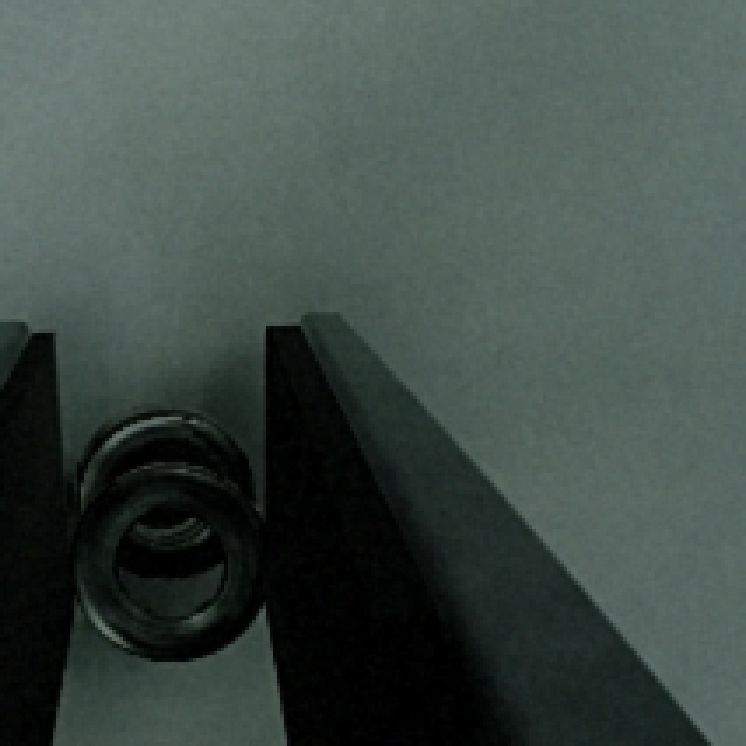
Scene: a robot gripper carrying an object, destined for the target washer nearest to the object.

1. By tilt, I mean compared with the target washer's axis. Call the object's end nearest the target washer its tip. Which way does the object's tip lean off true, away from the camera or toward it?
Away
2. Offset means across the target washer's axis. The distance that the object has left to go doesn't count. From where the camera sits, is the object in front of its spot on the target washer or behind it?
behind
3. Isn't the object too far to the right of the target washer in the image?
Yes
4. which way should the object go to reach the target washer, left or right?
left
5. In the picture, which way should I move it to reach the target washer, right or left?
left
